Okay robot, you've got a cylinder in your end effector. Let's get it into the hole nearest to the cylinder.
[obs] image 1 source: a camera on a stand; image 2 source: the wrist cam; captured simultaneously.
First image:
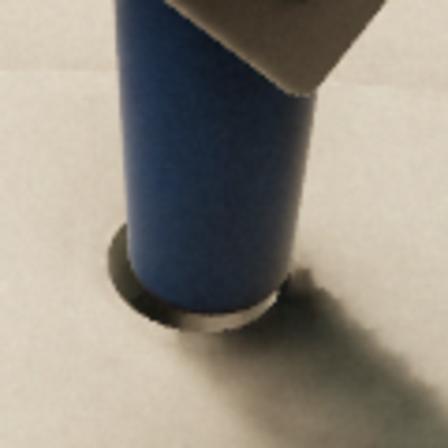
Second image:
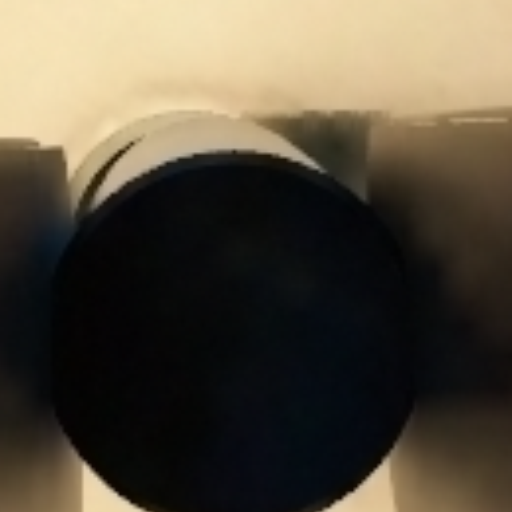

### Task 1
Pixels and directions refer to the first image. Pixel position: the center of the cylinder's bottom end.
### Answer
[210, 251]

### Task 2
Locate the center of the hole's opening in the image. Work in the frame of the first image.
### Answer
[196, 261]

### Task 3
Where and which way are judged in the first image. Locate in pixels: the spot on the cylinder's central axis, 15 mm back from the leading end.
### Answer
[215, 139]

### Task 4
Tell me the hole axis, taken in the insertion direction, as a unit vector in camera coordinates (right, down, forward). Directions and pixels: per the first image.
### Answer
[-0.09, 0.62, 0.78]

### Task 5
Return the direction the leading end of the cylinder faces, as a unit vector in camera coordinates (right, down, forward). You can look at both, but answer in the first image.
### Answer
[-0.03, 0.56, 0.83]

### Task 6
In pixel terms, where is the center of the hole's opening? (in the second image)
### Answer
[188, 245]

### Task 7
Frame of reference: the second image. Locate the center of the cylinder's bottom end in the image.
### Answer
[212, 240]

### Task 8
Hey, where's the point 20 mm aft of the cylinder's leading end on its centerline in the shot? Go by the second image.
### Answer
[219, 271]

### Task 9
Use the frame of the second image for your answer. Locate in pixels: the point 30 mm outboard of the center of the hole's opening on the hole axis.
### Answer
[179, 238]

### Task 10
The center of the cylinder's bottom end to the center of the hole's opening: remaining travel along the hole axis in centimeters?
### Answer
0.3 cm

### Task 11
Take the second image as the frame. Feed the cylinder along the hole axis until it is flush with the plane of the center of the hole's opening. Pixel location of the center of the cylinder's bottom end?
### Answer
[212, 240]

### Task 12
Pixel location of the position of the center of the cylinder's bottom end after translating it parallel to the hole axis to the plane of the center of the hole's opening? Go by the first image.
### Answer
[207, 270]

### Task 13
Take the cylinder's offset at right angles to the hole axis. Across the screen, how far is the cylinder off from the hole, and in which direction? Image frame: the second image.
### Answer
2 mm to the right

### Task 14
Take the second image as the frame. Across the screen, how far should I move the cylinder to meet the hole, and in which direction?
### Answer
2 mm to the left

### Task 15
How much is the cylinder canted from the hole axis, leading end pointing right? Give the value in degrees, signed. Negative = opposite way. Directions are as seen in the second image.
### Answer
-1

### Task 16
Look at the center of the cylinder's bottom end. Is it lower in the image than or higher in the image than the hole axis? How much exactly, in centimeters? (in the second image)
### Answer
0.0 cm
